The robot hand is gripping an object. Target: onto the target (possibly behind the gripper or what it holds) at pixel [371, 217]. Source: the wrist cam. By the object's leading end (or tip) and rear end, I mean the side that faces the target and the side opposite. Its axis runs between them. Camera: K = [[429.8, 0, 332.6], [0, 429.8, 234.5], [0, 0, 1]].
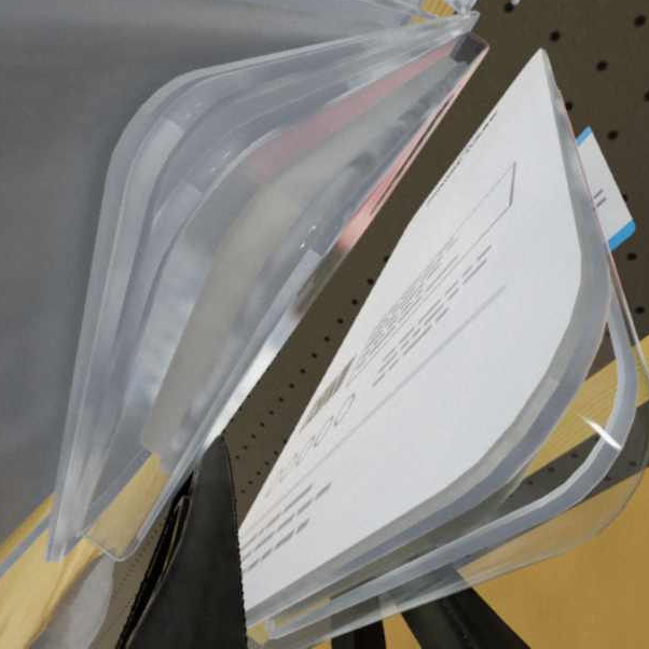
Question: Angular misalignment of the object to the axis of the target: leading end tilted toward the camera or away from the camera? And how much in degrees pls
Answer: away, 1 deg
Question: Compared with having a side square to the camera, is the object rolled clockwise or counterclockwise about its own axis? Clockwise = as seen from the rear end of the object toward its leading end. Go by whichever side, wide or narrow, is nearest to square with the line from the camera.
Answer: counterclockwise
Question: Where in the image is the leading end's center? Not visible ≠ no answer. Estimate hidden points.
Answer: [426, 233]
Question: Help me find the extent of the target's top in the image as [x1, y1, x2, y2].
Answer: [117, 43, 493, 579]
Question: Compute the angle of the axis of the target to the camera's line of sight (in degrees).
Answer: 89 deg
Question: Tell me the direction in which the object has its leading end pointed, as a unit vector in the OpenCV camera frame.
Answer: [-0.82, -0.57, 0.07]
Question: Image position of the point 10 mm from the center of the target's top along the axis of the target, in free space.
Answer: [399, 236]
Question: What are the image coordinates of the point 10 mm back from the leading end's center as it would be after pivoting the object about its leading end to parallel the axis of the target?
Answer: [453, 251]
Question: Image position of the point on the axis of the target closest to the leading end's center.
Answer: [418, 249]
